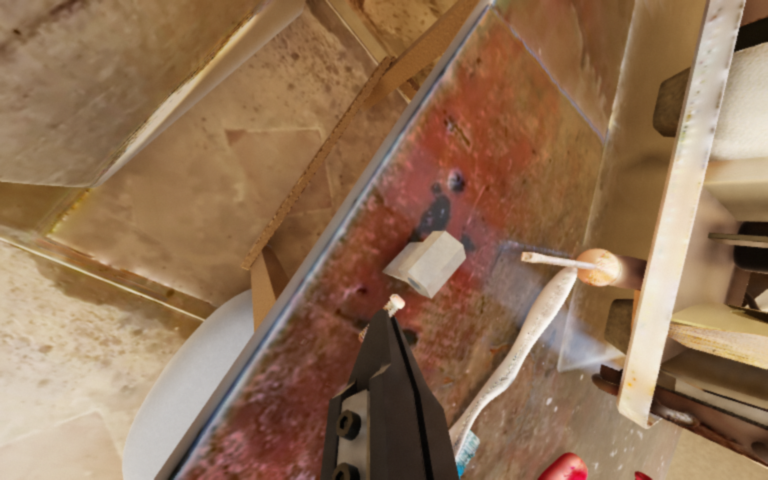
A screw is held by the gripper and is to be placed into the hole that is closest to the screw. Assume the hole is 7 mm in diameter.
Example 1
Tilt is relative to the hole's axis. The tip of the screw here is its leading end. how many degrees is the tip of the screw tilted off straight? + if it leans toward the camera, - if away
+16.4°

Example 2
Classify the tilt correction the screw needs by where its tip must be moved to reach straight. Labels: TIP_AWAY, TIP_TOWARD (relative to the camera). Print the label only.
TIP_AWAY
